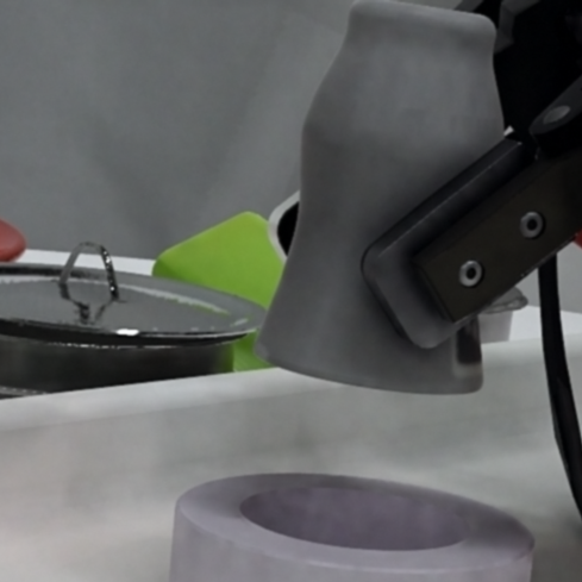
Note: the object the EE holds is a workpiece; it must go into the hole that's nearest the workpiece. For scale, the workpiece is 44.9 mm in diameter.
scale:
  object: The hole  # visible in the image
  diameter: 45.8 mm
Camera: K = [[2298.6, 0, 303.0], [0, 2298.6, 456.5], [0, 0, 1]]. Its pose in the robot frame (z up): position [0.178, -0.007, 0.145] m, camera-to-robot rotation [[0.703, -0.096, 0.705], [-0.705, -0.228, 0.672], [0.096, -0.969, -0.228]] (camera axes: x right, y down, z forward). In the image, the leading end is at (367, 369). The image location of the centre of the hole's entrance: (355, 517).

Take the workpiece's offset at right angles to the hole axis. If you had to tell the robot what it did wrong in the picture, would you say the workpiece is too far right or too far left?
I'd say it's too far left.
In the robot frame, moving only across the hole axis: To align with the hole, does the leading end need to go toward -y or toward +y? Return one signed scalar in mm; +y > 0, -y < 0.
1.8
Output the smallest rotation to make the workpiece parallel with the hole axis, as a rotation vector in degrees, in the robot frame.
[-1, -4, 0]
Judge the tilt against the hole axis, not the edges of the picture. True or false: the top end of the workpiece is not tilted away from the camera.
False
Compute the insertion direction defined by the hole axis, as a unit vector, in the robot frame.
[0.00, 0.00, -1.00]
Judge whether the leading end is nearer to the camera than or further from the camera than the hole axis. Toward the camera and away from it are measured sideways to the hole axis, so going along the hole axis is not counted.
nearer
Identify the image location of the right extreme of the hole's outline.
(471, 530)
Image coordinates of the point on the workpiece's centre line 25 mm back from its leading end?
(387, 241)
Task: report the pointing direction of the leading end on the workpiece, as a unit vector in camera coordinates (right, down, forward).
[-0.15, 0.97, 0.19]
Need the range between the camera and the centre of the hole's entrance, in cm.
45.4 cm
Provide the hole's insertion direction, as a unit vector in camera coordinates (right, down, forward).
[-0.10, 0.97, 0.23]
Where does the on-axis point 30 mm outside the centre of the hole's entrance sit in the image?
(371, 369)
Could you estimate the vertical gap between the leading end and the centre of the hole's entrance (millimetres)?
30.5
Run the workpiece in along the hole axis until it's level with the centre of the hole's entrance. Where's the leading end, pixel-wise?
(351, 521)
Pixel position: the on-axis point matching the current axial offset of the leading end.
(371, 366)
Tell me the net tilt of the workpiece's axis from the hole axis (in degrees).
4
